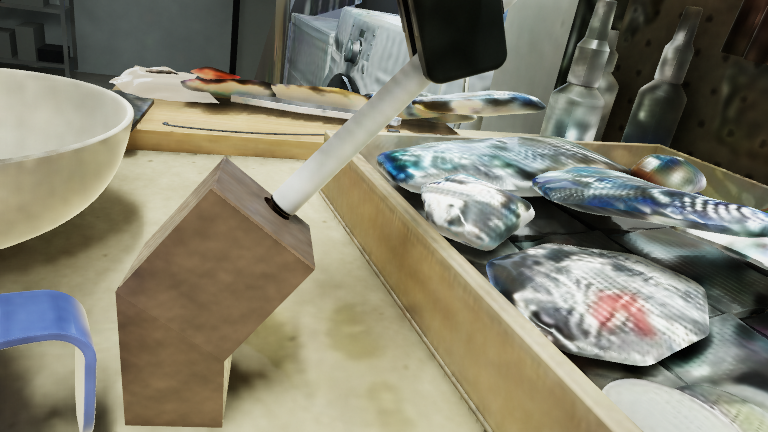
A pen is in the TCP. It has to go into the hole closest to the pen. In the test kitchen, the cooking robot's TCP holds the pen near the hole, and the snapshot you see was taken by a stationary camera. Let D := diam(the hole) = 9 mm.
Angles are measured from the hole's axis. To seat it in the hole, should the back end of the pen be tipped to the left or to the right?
left
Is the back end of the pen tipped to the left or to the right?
right
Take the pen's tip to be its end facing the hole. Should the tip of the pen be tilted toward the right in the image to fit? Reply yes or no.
yes
